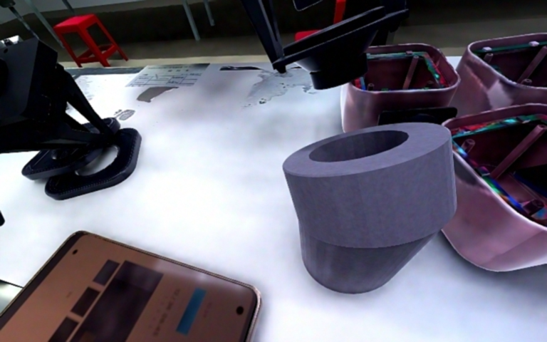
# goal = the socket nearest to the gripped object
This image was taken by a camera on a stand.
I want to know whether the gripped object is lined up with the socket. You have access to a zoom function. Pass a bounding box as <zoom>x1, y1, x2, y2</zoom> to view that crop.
<zoom>260, 0, 460, 200</zoom>
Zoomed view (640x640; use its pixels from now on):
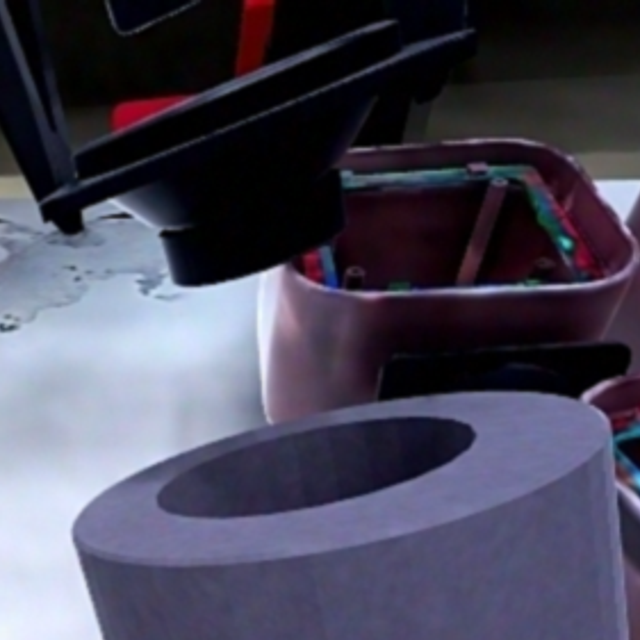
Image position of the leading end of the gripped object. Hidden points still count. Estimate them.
[256, 255]
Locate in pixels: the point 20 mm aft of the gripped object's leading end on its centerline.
[227, 120]
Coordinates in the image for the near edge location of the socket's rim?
[312, 507]
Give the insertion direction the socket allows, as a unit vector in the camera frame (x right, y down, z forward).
[0.29, 0.92, 0.27]
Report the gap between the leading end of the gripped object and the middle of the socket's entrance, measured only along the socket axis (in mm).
30 mm
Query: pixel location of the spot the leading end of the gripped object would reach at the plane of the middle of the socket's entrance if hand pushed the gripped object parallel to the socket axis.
[293, 434]
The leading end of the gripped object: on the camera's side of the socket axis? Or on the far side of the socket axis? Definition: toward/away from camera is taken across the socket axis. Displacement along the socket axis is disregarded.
far side
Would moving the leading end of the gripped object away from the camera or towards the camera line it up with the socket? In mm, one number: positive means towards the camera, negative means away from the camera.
+21
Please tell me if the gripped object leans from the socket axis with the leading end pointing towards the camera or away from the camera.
away
